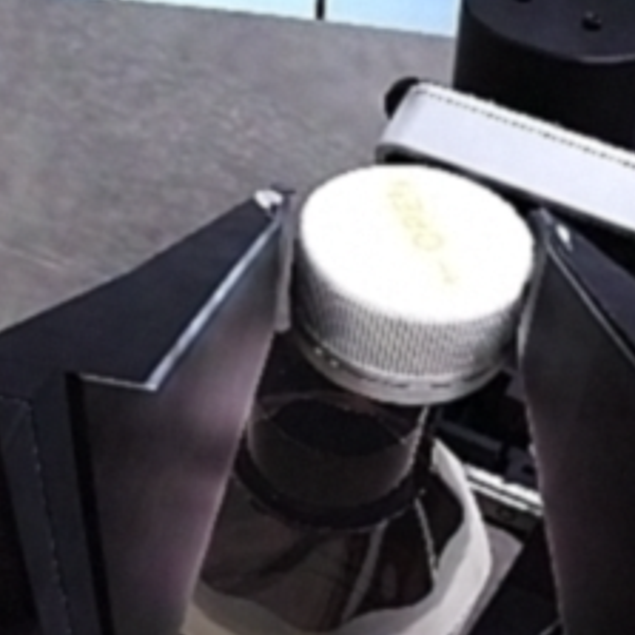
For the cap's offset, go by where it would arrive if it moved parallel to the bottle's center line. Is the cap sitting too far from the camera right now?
Yes

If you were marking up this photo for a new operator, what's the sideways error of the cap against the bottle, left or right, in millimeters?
Right, 6.0 mm

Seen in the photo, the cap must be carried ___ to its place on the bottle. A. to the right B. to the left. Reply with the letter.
B

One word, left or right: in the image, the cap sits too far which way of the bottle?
right
